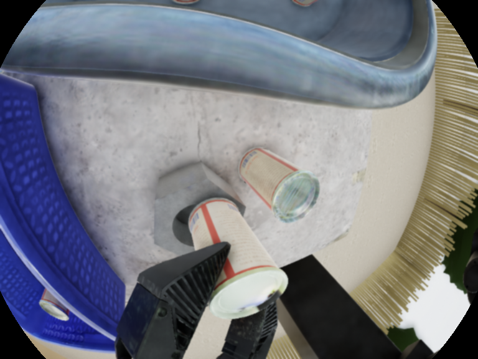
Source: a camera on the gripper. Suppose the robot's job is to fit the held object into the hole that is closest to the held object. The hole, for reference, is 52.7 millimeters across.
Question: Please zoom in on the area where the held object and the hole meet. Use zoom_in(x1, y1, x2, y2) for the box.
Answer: zoom_in(130, 130, 340, 340)
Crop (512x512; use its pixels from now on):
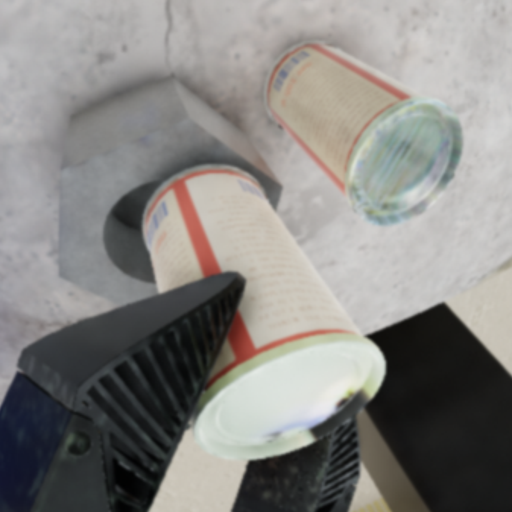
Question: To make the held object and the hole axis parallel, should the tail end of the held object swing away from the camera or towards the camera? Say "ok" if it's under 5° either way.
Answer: ok
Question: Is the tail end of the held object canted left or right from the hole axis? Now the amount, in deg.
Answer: 1° right
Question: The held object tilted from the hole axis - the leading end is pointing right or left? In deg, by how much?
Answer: 1° left
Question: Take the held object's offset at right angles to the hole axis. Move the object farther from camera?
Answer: Yes
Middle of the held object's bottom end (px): x=206, y=221
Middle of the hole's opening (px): x=168, y=235
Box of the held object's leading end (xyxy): [142, 163, 268, 271]
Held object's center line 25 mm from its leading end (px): x=224, y=261
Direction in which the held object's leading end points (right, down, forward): [-0.34, -0.35, 0.87]
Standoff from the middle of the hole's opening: 4 mm
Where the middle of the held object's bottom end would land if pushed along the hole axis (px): x=204, y=215
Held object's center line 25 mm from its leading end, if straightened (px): x=222, y=262
